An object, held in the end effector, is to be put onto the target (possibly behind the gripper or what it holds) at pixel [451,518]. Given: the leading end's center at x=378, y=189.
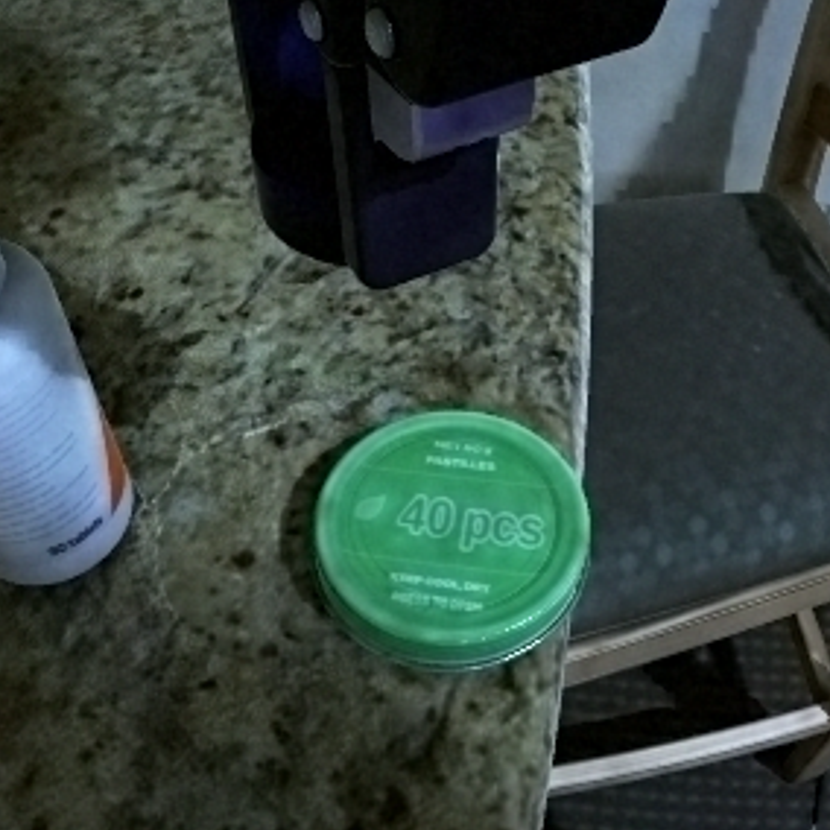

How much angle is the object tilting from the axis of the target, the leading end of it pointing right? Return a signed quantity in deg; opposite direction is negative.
-0.3
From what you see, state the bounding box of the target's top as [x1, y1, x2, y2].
[312, 409, 590, 644]
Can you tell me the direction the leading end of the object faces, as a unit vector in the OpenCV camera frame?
[0.15, 0.72, 0.68]
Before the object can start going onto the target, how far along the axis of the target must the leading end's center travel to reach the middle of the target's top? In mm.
102.9 mm
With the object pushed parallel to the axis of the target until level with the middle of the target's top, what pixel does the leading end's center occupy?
x=397, y=524
